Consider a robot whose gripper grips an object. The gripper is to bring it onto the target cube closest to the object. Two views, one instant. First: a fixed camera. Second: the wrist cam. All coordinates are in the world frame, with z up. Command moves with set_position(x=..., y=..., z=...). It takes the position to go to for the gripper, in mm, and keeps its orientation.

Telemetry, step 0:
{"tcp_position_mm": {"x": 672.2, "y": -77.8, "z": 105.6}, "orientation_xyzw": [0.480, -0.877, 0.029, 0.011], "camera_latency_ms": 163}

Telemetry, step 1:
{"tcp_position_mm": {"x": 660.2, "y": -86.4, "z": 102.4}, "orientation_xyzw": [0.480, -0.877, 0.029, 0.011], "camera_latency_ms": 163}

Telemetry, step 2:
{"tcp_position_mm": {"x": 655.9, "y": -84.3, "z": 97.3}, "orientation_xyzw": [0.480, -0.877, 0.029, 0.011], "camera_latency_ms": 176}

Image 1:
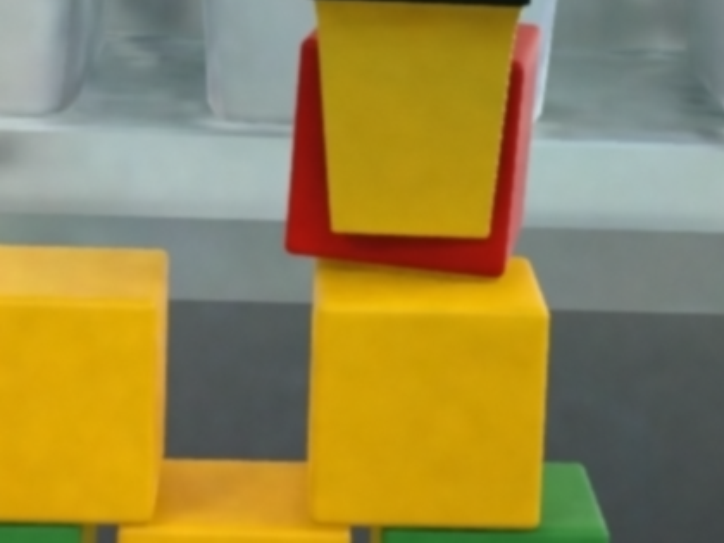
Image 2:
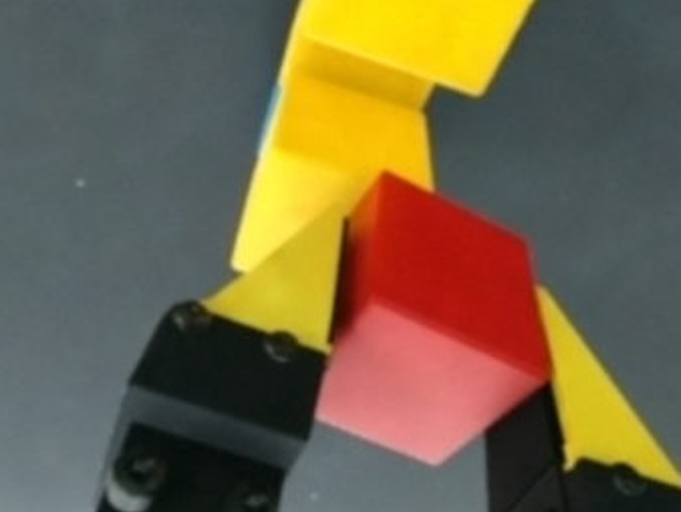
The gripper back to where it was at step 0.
set_position(x=672.2, y=-77.8, z=105.6)

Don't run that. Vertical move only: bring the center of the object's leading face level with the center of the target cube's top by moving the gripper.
set_position(x=655.9, y=-84.3, z=95.6)

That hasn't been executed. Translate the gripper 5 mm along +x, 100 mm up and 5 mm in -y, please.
set_position(x=660.9, y=-89.3, z=197.3)
